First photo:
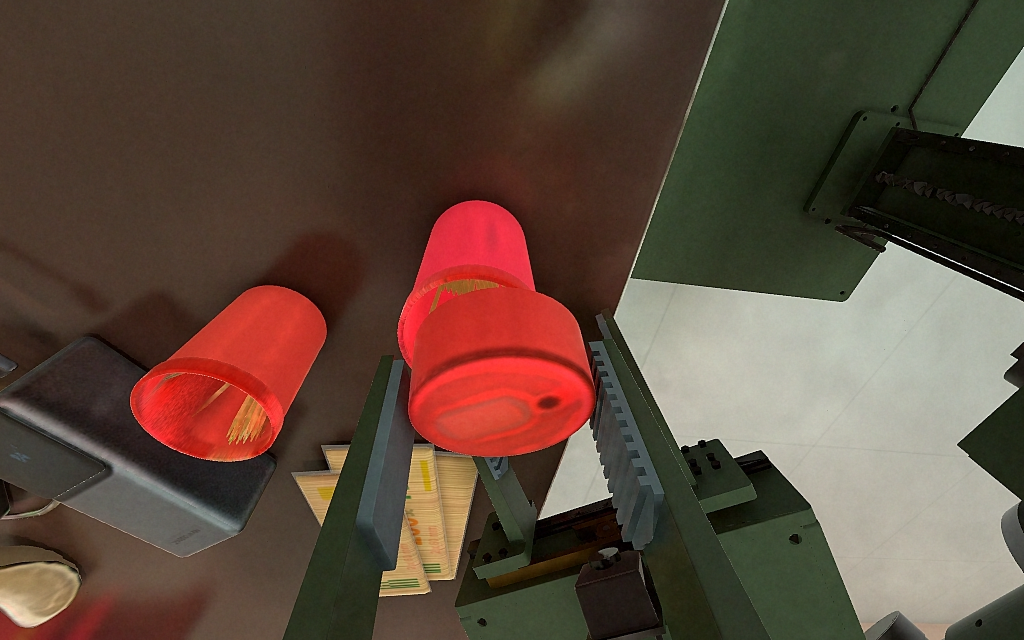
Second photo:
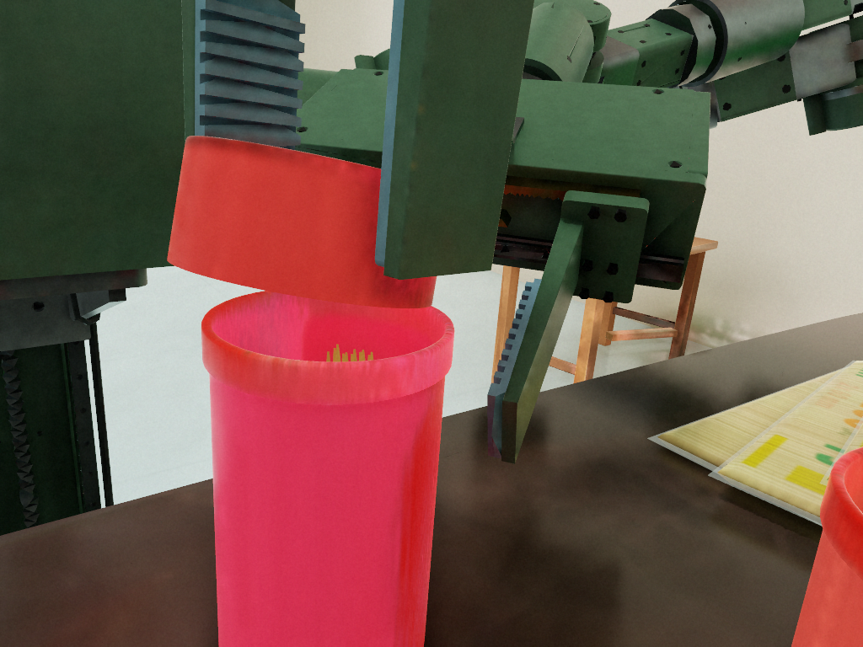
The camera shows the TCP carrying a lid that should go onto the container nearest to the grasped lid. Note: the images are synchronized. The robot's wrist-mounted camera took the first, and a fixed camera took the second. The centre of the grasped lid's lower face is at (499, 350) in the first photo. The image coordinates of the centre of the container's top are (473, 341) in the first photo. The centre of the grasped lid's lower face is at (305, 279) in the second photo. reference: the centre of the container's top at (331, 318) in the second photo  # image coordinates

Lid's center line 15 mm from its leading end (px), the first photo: (502, 391)
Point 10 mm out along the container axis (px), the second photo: (332, 268)
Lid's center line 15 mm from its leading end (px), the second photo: (317, 204)
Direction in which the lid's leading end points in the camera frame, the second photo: [-0.19, 0.97, 0.14]
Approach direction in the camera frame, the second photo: [-0.07, 0.95, 0.31]
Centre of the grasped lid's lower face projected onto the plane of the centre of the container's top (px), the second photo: (305, 308)
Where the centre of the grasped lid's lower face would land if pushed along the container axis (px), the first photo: (498, 339)

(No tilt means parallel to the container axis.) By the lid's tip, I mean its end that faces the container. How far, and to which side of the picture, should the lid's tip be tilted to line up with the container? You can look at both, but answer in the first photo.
2° to the right

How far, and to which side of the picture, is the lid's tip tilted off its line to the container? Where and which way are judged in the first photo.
2° to the left

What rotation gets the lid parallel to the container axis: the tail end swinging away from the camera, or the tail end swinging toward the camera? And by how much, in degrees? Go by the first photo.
12° toward

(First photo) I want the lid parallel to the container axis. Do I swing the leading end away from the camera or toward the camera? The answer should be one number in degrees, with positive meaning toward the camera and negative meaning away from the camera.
-12

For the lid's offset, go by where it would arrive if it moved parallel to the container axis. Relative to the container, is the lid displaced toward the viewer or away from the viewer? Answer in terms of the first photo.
Toward the viewer

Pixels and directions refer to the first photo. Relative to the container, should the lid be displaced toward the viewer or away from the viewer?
Away from the viewer

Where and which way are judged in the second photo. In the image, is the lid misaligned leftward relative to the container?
Yes

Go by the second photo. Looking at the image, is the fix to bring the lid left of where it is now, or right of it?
The fix is to bring it right.
